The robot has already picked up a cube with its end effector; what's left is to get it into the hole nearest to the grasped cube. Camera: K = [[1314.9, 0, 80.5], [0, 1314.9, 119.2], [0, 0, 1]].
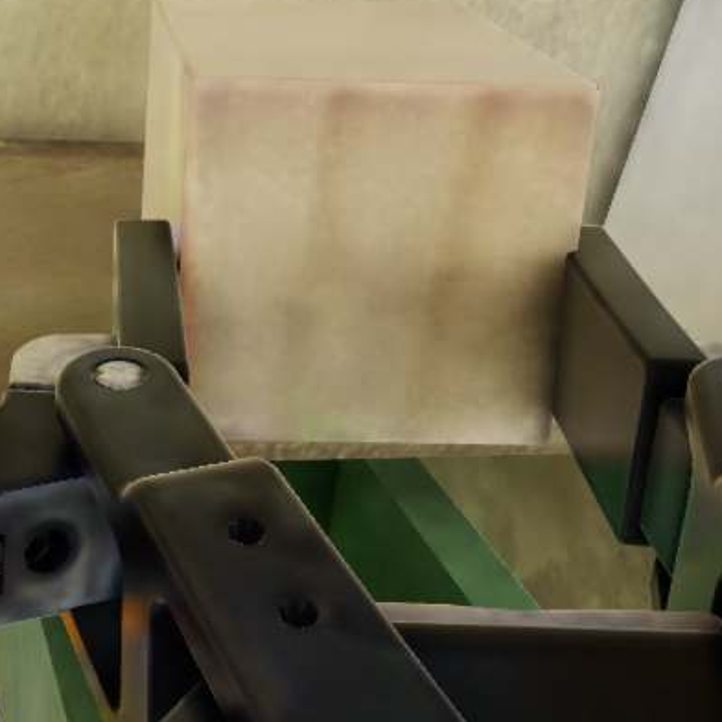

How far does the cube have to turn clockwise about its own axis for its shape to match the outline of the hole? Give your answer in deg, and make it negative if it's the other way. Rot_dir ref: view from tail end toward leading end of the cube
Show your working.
Across its leading end, its midline runs from (151, 349) to (483, 355)
Matched to the hole, that would run from (156, 362) to (471, 342)
So it's rolled about 10° clockwise
So: -10

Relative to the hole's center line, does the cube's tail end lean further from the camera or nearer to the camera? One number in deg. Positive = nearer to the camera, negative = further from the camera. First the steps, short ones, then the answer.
Leading end at (318, 352)
30 mm back along its center line: (336, 150)
If it were straight, that would be at (349, 152)
The difference has a component of 0.5 px further from the camera
At about 2.13 px/mm, that's 0.5 / 2.13 = 0.2 mm
Its tail end leans asin(0.2 / 30) = 0° that way
So: 0

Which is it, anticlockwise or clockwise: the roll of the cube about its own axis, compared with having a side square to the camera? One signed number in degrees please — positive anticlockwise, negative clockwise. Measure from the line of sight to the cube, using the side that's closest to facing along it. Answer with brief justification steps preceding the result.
Across its leading end, its midline runs from (151, 349) to (483, 355)
Square to the camera, that would run from (152, 332) to (491, 373)
So it's rolled about 14° anticlockwise
So: 14

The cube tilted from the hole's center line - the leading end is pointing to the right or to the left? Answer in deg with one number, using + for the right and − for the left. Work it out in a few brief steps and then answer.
Leading end at (318, 352)
30 mm back along its center line: (336, 150)
If it were straight, that would be at (349, 152)
The difference has a component of 12.8 px to the left
At about 7.51 px/mm, that's 12.8 / 7.51 = 1.7 mm
Its tail end leans asin(1.7 / 30) = 3° that way, so its leading end points to the right
So: 3

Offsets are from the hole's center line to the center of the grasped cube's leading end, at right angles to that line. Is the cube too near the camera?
No

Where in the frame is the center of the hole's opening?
(258, 531)

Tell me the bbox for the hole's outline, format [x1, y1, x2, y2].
[60, 432, 501, 668]

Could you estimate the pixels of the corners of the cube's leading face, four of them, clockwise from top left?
(138, 278), (431, 284), (551, 447), (168, 441)

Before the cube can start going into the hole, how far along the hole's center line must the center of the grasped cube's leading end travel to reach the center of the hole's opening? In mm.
27.7 mm

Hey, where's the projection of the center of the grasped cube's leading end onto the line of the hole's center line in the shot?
(283, 360)

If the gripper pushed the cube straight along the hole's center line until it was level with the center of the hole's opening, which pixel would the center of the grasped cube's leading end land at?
(291, 521)

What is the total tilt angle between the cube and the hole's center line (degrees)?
3°
